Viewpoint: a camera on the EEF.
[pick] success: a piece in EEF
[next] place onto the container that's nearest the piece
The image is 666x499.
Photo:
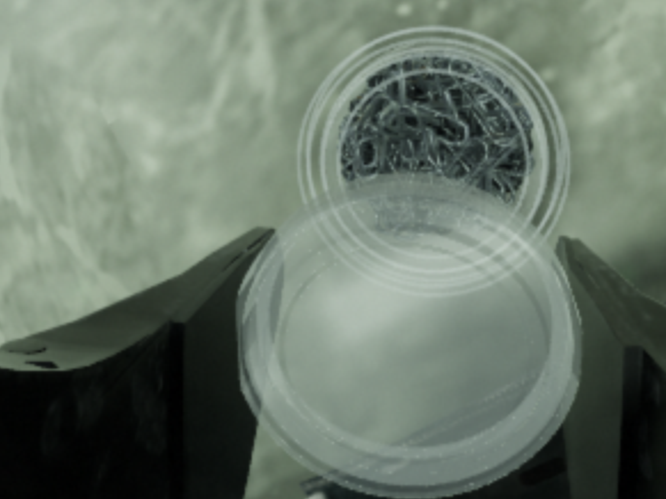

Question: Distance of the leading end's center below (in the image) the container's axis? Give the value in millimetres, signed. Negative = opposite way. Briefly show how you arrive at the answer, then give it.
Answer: Leading end at [409, 331], container at [432, 166]
Gap along the axis ≈ 32.9 mm
Pushed straight on, it lands at [419, 272]
Its miss has a component of 106.4 px toward the bottom of the picture
Scale that way ≈ 4.46 px/mm
Offset = 106.4 / 4.46 = 23.9 mm
Answer: 23.9
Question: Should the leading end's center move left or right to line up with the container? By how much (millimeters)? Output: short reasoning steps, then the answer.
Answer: Leading end at [409, 331], container at [432, 166]
Gap along the axis ≈ 32.9 mm
Pushed straight on, it lands at [419, 272]
Its miss has a component of 13.4 px left
Scale that way ≈ 4.62 px/mm
Offset = 13.4 / 4.62 = 2.9 mm
Answer: Right, 2.9 mm
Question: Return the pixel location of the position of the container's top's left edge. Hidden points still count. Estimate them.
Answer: [319, 165]
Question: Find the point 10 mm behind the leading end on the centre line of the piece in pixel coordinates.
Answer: [404, 358]
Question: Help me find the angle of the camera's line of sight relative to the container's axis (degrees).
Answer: 11°
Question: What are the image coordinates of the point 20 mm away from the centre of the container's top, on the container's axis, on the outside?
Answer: [428, 185]
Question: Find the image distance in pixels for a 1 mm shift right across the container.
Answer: 4.7
